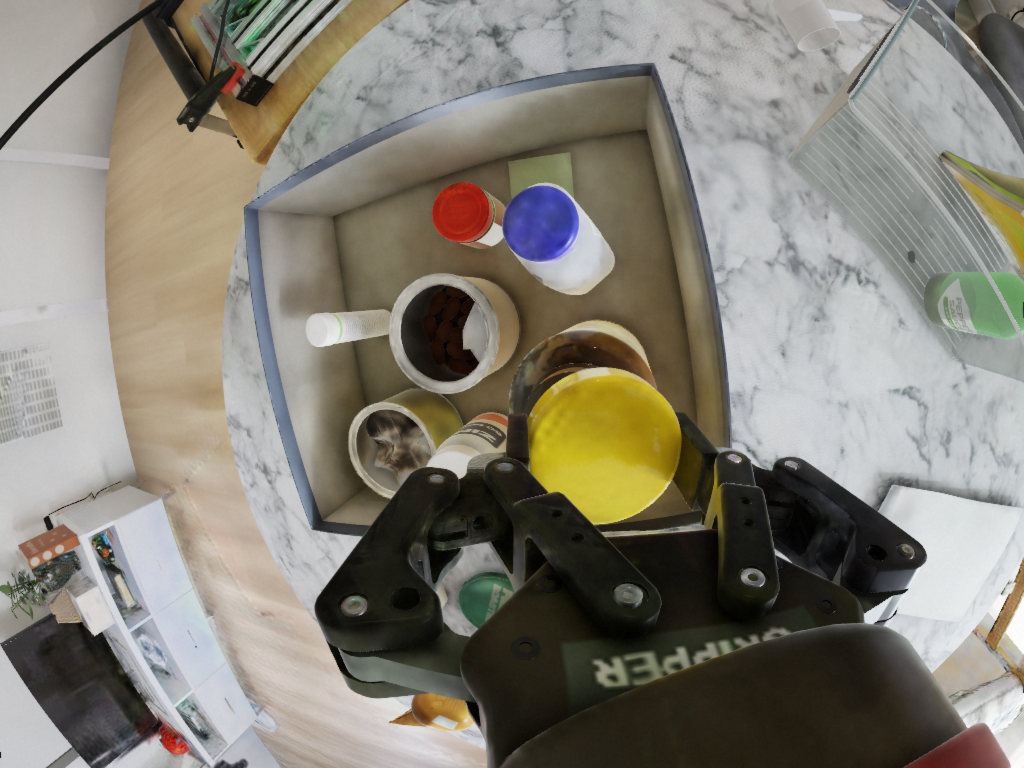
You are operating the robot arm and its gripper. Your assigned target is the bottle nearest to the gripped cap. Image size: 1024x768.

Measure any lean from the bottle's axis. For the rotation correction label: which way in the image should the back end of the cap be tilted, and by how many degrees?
Left, 14°

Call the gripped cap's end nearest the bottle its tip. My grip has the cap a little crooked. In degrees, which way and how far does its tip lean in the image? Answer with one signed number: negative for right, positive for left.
14°

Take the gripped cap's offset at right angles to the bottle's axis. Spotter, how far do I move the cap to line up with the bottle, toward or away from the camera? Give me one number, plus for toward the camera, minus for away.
-8.2 mm

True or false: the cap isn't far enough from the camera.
True

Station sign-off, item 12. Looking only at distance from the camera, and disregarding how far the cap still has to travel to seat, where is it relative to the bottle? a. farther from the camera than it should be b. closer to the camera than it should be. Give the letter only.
b

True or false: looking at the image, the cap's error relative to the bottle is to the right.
True
